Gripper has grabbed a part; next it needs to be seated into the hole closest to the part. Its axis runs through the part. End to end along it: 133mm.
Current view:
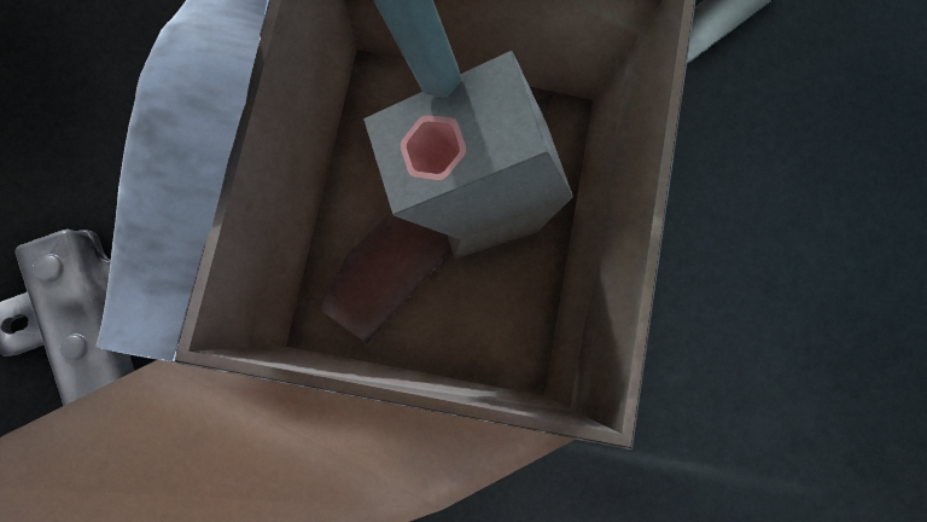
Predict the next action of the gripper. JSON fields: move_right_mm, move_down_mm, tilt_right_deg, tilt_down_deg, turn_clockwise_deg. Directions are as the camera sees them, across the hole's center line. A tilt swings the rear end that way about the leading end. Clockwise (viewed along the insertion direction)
{"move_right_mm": -2.2, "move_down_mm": 13.0, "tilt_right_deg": -6, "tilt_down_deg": 5, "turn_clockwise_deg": 0}
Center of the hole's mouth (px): [432, 147]
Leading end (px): [440, 77]
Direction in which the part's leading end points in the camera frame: [0.18, 0.16, 0.97]
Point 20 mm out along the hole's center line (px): [390, 115]
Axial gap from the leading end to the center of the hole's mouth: 2.0 mm
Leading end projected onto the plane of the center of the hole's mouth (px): [443, 81]
